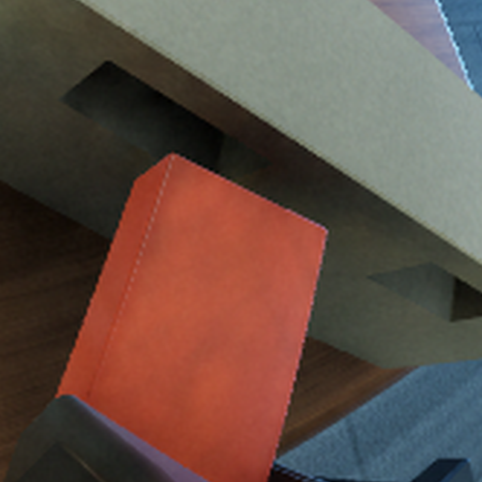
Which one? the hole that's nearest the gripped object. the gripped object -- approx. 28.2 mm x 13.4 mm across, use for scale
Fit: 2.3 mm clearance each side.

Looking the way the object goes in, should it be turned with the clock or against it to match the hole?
With it

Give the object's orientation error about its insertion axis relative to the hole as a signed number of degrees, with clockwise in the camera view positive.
-8°

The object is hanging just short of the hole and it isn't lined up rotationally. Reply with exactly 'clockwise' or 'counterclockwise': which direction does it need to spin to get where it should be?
clockwise

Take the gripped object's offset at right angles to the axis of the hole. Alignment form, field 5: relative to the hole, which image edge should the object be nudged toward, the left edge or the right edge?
Left edge

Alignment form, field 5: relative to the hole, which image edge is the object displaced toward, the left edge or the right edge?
Right edge
